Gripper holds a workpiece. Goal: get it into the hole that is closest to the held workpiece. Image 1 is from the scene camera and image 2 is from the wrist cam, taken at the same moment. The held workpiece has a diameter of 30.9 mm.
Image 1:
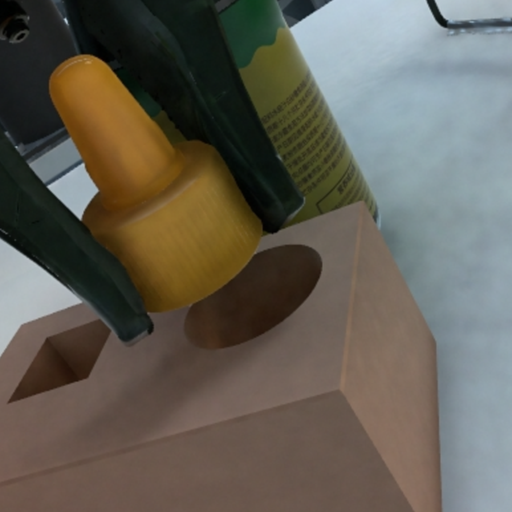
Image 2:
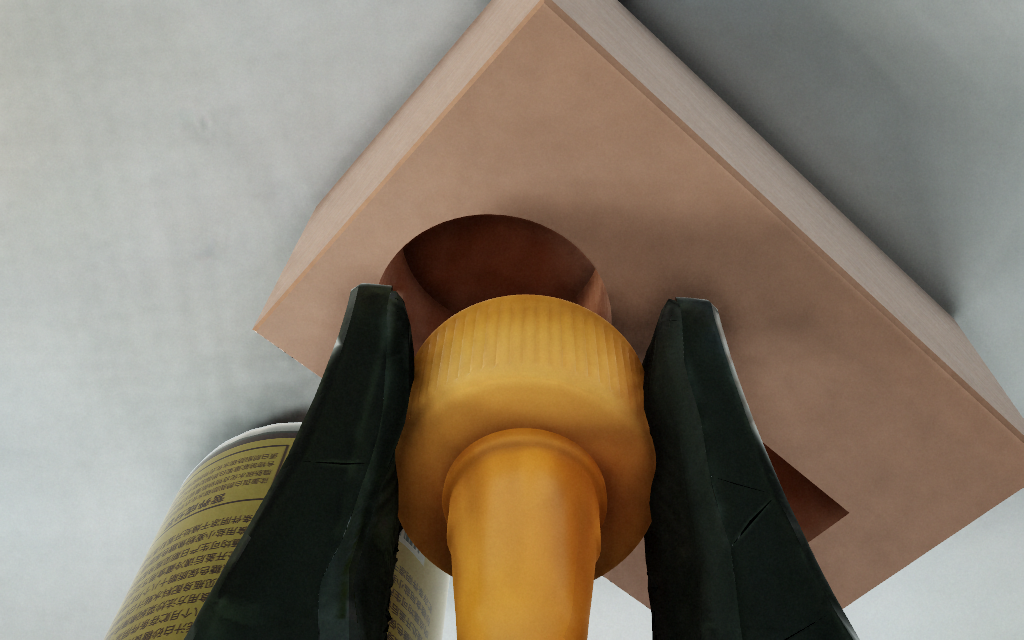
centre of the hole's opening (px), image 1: (251, 293)
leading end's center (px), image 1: (195, 259)
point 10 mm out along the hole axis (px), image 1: (228, 255)
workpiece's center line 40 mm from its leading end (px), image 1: (86, 92)
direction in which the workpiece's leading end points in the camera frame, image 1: [0.44, 0.76, 0.48]
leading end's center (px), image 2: (526, 403)
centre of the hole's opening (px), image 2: (492, 324)
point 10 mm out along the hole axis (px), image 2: (487, 363)
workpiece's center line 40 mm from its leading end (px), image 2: (522, 627)
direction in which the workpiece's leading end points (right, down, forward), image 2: [0.02, -0.44, 0.90]
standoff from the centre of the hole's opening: 11.4 mm
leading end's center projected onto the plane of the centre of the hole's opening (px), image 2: (528, 356)
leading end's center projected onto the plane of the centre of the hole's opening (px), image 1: (223, 302)
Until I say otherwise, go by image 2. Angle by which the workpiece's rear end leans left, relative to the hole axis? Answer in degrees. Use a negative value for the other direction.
-1
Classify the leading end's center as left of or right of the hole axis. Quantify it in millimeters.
right, 5.3 mm
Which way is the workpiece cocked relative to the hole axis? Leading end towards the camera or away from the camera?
away
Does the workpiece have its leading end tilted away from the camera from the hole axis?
yes
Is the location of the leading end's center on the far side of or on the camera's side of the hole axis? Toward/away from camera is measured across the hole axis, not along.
far side
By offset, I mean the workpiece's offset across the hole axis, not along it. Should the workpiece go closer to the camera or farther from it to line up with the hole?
Closer
